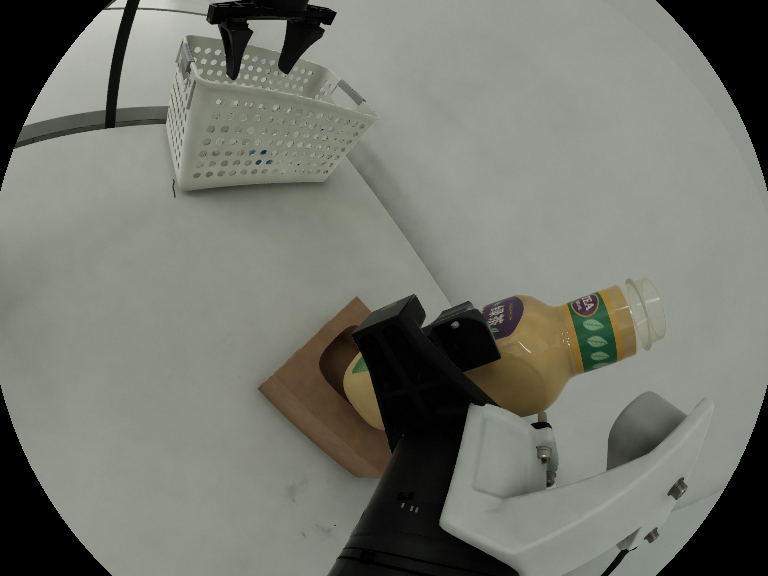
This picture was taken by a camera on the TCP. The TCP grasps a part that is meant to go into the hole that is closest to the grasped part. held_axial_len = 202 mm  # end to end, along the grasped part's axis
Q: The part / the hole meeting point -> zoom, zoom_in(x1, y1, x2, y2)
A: zoom_in(230, 110, 650, 530)
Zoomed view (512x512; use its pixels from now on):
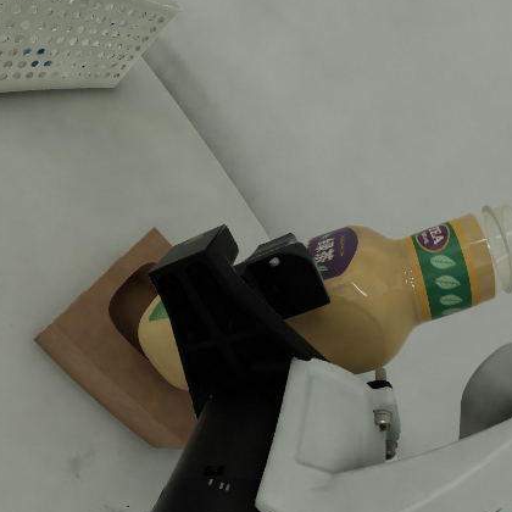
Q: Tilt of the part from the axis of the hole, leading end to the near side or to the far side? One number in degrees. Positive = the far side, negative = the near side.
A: -8.2
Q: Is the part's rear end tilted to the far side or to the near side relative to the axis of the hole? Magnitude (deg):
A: 8.2° to the far side
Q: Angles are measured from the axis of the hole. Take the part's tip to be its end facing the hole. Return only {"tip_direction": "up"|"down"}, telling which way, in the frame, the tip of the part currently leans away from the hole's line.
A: {"tip_direction": "up"}
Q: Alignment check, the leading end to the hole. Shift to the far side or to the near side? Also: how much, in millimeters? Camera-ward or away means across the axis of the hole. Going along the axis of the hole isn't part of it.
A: 4.6 mm to the far side
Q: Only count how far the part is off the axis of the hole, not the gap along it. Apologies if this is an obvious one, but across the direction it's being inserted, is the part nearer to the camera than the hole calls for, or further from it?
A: nearer
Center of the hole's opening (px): (161, 314)
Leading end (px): (175, 336)
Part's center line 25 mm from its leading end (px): (205, 331)
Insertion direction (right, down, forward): [-0.60, 0.50, 0.63]
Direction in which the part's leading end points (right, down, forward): [-0.76, 0.33, 0.56]
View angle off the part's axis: 48.1°
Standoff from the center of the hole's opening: 9.4 mm
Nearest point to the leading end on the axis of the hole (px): (168, 310)
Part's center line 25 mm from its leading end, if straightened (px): (199, 326)
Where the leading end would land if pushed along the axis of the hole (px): (167, 339)
